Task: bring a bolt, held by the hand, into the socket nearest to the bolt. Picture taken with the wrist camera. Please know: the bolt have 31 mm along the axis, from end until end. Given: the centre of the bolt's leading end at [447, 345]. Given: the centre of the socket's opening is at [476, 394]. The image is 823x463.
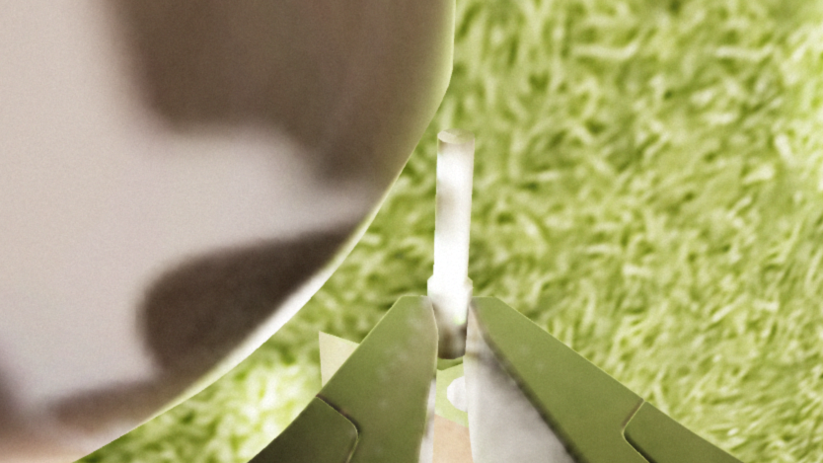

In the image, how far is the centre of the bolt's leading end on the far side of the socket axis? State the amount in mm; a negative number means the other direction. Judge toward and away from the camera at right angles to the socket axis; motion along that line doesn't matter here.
-4
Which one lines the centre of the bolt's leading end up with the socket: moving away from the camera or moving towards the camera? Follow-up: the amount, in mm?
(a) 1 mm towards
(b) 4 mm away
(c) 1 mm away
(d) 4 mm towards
b
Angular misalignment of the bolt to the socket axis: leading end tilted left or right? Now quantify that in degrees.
0°
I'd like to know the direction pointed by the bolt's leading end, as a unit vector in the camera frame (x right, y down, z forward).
[0.03, 0.84, 0.54]
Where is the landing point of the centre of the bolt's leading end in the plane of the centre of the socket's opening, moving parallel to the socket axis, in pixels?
[444, 408]
